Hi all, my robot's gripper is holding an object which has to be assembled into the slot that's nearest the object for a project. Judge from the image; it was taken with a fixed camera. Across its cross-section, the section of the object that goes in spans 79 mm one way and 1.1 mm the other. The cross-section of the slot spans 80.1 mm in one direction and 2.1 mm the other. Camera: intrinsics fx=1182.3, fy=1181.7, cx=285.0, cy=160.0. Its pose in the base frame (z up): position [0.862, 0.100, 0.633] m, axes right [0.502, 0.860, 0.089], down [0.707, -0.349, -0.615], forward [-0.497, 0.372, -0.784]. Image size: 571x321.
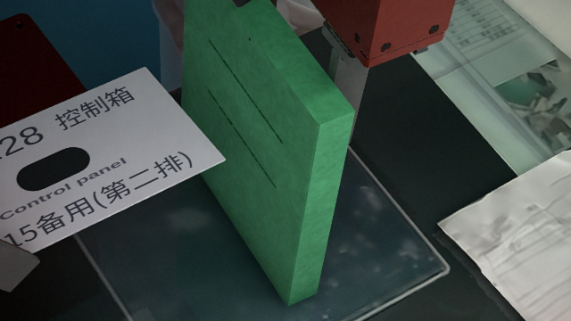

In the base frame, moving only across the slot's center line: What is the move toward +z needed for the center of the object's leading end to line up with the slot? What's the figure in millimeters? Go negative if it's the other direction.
-3.9
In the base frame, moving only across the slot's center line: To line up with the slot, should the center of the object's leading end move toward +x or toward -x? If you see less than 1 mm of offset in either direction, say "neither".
-x
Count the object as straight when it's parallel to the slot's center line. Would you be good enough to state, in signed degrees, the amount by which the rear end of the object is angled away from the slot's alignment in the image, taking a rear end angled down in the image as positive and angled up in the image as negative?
+3.7°
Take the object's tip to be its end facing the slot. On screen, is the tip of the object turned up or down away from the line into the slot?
up
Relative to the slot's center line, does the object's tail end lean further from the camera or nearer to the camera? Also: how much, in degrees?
nearer, 1.8°
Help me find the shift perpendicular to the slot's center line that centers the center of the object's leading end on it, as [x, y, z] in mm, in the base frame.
[-2.5, 0.0, -3.9]
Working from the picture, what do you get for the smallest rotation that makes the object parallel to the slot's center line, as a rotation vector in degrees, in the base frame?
[-1, 0, -4]
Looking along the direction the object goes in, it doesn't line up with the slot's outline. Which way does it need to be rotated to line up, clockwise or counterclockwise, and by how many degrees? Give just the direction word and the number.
clockwise 5.0
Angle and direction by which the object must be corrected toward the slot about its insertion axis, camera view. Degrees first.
5.0° clockwise
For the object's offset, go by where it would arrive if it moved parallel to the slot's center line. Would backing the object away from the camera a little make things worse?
No
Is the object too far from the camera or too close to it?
Too close to the camera, by 4.6 mm.
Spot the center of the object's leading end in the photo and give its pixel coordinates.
(184, 111)
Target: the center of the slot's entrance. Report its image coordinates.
(244, 89)
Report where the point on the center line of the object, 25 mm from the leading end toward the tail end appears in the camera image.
(142, 130)
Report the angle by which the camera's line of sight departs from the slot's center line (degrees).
68.8°
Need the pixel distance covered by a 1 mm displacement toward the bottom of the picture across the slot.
1.9
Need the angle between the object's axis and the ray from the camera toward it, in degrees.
70.1°
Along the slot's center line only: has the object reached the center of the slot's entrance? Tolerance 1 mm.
no
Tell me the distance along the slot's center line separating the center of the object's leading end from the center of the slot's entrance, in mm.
36.9 mm
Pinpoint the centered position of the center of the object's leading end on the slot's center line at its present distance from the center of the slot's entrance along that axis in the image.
(182, 113)
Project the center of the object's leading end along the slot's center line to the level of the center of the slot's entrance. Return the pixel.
(247, 88)
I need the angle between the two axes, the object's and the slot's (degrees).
4.1°
